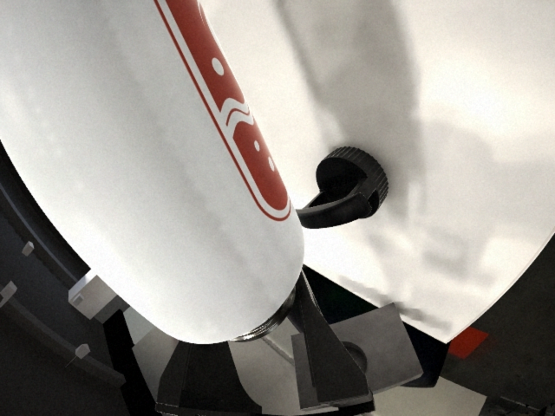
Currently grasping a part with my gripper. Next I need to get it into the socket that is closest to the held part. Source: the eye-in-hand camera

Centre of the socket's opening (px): (339,365)
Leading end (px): (250,298)
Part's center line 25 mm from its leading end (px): (229,273)
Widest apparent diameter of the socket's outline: 56 px
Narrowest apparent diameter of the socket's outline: 49 px
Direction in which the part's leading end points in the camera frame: [0.37, 0.77, 0.52]
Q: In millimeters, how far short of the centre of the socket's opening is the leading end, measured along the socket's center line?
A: Unclear at this size: probably 198 to 234 mm. A closer look would help.
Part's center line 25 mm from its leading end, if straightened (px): (230,274)
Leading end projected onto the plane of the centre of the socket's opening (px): (325,379)
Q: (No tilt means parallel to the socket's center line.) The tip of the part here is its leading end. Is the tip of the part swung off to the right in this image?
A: Yes.
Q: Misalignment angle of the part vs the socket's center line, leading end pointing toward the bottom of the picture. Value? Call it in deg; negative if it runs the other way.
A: +1
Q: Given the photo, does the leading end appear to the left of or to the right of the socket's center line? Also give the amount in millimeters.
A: 22 mm left
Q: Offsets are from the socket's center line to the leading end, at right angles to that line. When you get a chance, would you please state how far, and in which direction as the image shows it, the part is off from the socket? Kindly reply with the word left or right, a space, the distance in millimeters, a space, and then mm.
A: left 22 mm
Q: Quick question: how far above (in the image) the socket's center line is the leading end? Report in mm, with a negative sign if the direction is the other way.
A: -17
